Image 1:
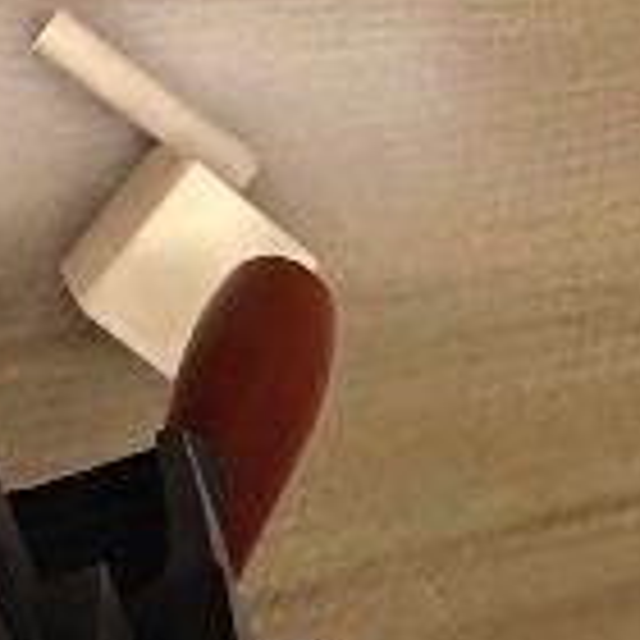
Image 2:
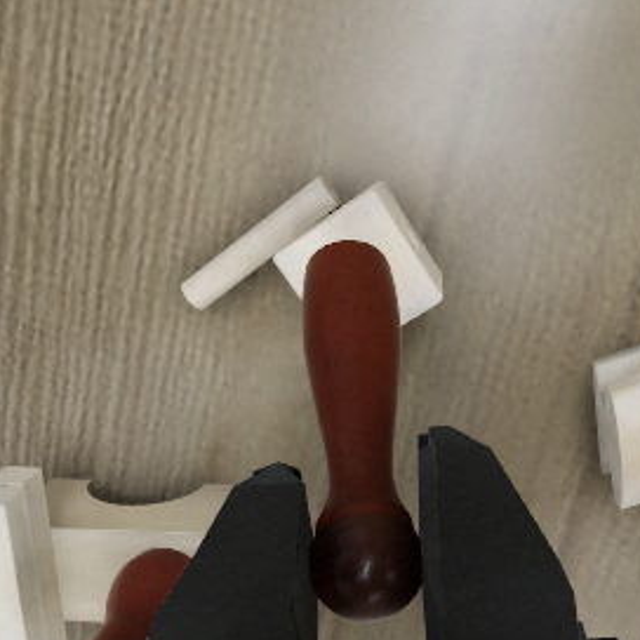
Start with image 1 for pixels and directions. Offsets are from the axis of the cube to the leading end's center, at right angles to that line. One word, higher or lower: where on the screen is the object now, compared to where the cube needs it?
higher
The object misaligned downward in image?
No
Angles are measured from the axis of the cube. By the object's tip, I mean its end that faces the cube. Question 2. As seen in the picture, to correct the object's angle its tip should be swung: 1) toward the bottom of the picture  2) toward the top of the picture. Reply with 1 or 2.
1
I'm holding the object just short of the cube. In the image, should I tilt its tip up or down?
Down
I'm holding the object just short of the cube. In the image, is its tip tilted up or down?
Up
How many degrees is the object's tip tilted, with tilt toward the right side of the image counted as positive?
30°
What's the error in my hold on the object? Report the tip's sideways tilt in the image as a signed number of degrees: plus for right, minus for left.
30°
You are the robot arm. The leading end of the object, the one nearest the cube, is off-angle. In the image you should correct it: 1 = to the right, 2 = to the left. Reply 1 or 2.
2
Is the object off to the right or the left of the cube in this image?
The right
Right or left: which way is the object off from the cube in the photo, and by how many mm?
Right, 5.4 mm
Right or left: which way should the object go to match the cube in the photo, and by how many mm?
Left, 5.4 mm
